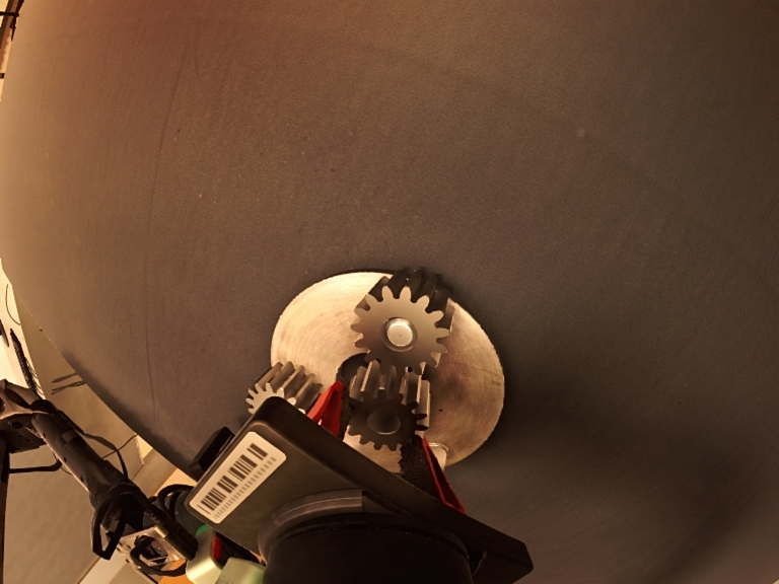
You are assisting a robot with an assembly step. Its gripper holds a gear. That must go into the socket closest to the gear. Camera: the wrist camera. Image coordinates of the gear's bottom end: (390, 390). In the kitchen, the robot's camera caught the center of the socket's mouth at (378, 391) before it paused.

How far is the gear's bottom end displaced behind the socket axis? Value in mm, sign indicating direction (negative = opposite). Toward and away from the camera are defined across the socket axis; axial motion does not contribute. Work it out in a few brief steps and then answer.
Leading end at (390, 390), socket at (378, 391)
Gap along the axis ≈ 4.9 mm
Pushed straight in, it lands at (392, 384)
Its miss has a component of 12.4 px toward the viewer
Scale that way ≈ 1.4 px/mm
Offset = 12.4 / 1.4 = 8.9 mm
Final answer: -8.9
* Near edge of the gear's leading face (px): (404, 359)
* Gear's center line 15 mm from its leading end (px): (386, 408)
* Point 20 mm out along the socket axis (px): (367, 414)
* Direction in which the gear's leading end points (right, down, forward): [0.13, -0.38, 0.92]
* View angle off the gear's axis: 40°
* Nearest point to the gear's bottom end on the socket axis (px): (375, 397)
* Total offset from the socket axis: 10.5 mm
